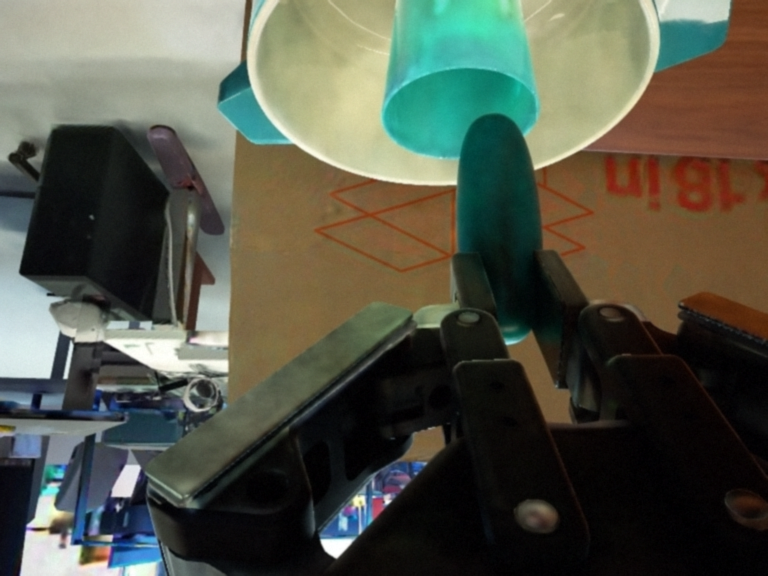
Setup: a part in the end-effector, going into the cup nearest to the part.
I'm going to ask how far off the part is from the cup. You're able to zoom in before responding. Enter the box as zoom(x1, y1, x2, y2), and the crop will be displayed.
zoom(330, 0, 700, 370)
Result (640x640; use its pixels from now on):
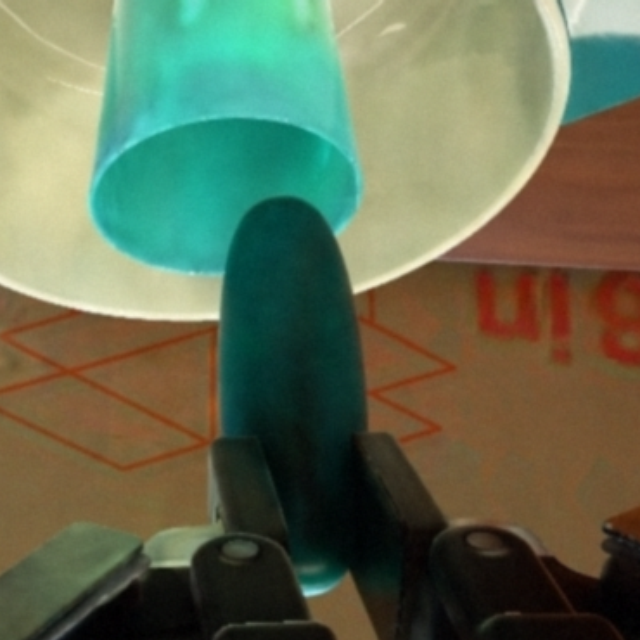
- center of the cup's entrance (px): (223, 204)
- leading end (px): (279, 206)
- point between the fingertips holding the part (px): (298, 489)
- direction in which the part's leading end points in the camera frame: [0.01, -0.95, 0.32]
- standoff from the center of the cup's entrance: 1.3 mm
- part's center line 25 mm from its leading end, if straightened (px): (285, 331)
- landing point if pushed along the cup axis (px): (278, 199)

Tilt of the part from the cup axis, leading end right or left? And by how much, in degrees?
0°
